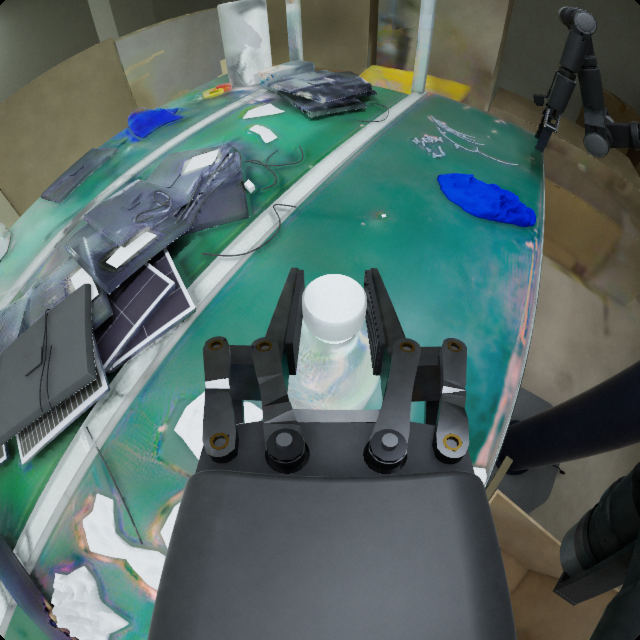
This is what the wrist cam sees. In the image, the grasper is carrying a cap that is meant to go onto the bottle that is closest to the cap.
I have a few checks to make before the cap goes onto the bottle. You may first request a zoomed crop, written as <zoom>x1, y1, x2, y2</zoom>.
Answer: <zoom>290, 260, 400, 370</zoom>
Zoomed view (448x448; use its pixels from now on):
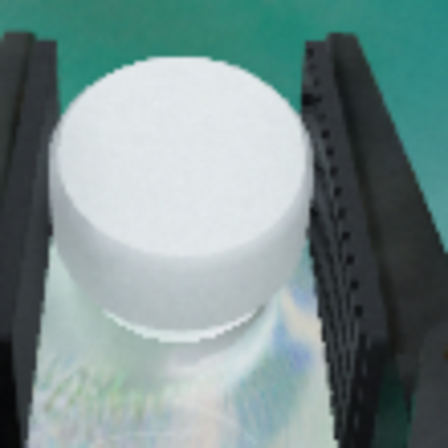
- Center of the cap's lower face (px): [179, 222]
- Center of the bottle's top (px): [178, 250]
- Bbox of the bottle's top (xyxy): [79, 167, 278, 341]
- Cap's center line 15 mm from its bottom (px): [181, 159]
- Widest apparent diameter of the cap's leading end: 252 px
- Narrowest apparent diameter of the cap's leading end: 212 px
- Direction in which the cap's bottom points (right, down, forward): [0.02, 0.53, 0.85]
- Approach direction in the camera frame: [0.02, 0.49, 0.87]
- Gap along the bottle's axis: 12.2 mm
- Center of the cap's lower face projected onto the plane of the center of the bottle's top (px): [177, 263]
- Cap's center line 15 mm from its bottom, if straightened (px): [181, 164]
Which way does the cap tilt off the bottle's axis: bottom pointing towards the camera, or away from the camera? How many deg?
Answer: Towards, 3°
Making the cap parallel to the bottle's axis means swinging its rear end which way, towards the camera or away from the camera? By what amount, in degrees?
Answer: Towards, 3°
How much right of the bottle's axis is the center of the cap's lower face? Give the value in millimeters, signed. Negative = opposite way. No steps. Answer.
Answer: -0.1
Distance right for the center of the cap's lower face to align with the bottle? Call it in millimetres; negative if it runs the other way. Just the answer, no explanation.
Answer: 0.1
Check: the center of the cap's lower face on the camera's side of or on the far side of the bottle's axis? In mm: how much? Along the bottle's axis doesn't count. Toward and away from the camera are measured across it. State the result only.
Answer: Camera's side, 2.1 mm
